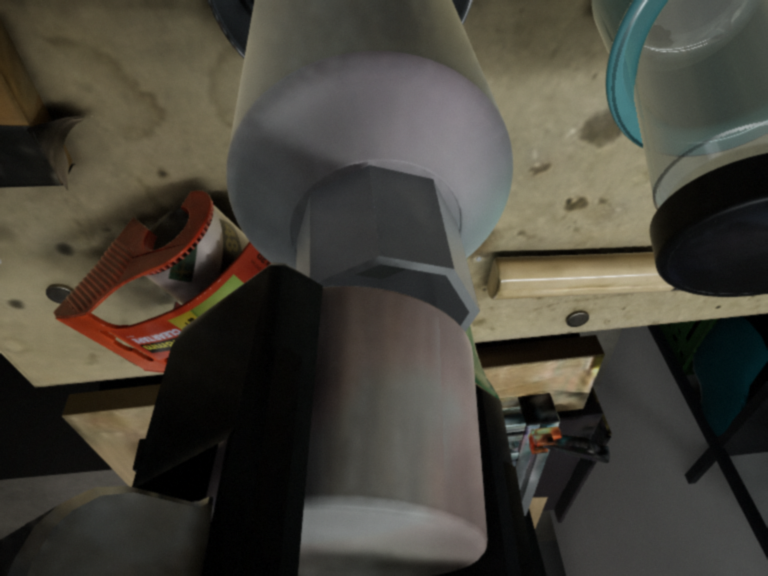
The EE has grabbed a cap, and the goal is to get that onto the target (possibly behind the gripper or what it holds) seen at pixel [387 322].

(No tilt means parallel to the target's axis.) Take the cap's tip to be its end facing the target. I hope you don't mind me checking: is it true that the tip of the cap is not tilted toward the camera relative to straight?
No

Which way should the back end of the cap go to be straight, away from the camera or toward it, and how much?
Toward the camera, 2 degrees.

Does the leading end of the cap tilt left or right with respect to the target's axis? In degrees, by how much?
right, 7°

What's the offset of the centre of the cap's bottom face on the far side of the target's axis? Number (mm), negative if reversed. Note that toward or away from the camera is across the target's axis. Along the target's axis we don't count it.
1.5

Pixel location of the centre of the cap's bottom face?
(357, 356)

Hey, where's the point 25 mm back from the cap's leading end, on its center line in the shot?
(342, 546)

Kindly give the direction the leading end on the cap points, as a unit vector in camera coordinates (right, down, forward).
[0.04, -0.78, 0.63]

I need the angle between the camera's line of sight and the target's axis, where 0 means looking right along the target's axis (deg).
52°

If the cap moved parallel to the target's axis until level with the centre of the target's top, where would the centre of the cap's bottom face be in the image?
(355, 331)

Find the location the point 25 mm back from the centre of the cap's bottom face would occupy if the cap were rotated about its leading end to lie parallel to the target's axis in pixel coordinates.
(369, 542)

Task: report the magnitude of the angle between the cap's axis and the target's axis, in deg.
8°
